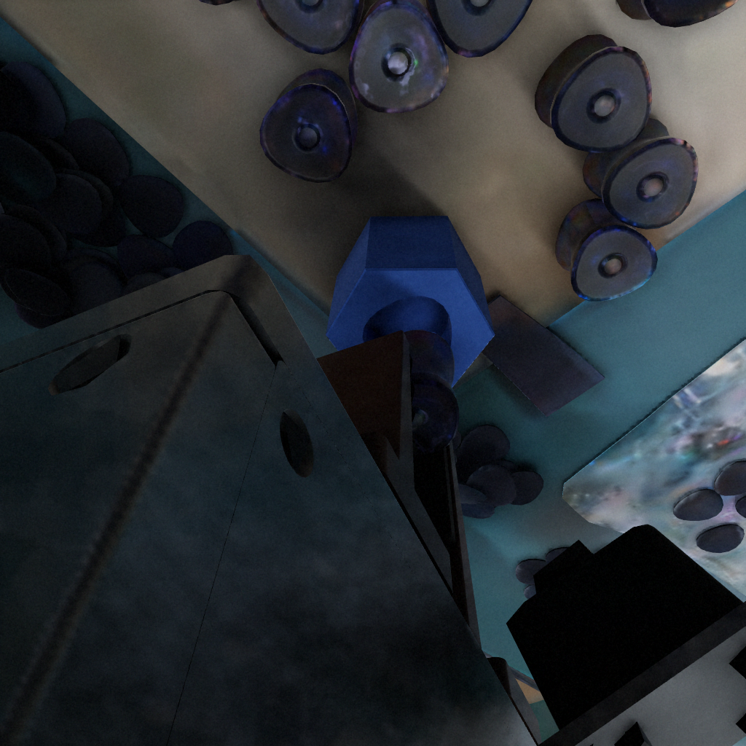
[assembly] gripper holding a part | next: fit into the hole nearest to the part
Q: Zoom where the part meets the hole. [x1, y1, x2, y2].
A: [350, 260, 520, 430]
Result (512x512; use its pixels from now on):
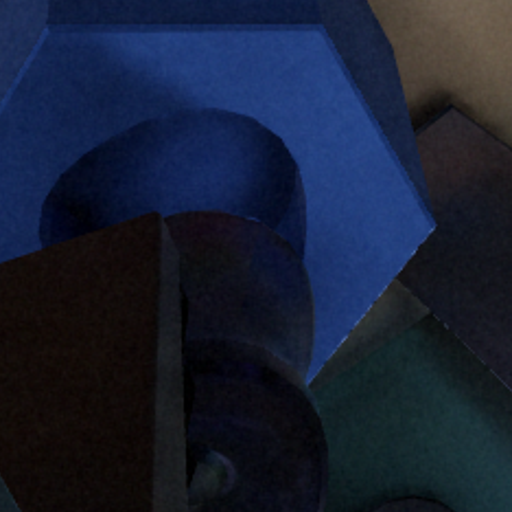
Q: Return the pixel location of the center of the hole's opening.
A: (180, 229)
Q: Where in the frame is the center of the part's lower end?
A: (185, 323)
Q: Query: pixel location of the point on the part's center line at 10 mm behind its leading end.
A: (186, 396)
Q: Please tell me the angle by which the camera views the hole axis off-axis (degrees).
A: 32.9 deg
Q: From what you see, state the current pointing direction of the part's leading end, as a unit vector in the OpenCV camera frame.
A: [0.04, -0.60, 0.80]
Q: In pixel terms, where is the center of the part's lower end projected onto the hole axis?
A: (182, 304)
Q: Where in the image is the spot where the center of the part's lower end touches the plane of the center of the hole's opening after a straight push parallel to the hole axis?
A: (183, 247)
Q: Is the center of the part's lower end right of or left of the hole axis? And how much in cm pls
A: 0.0 cm
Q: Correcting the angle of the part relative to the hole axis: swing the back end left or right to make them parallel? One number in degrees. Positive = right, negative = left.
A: 0.2
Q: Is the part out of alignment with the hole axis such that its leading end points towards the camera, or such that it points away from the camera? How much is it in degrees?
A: Towards, 0.5 deg
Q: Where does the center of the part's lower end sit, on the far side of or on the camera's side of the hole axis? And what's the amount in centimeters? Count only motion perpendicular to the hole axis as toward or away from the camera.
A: Far side, 0.2 cm
